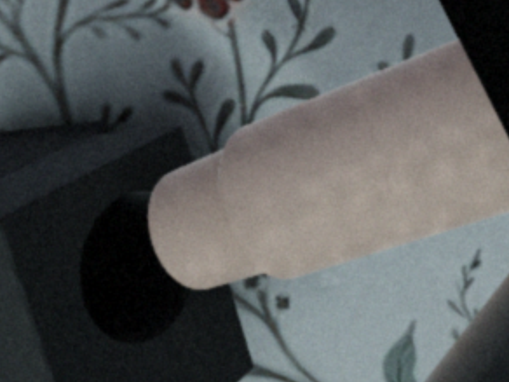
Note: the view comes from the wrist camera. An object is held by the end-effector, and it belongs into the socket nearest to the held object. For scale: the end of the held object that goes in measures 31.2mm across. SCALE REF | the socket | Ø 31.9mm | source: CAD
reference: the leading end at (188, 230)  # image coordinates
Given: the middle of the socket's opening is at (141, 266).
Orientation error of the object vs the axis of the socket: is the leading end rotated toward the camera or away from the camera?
Toward

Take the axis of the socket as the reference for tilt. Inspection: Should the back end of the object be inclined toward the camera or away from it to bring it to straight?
The back end should be inclined 5° toward the camera.

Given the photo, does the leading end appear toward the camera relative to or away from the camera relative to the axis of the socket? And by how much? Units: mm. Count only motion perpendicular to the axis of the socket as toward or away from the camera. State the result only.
5.6 mm toward

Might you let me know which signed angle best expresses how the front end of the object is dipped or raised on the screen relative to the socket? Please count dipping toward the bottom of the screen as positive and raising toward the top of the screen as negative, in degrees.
+14°

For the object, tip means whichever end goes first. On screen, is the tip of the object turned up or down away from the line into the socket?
down
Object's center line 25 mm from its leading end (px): (287, 195)
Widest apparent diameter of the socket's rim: 153 px
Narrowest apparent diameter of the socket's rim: 114 px
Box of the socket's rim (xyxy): [80, 192, 194, 343]
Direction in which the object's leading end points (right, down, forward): [-0.87, 0.35, 0.35]
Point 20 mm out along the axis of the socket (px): (209, 265)
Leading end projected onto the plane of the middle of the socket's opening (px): (122, 232)
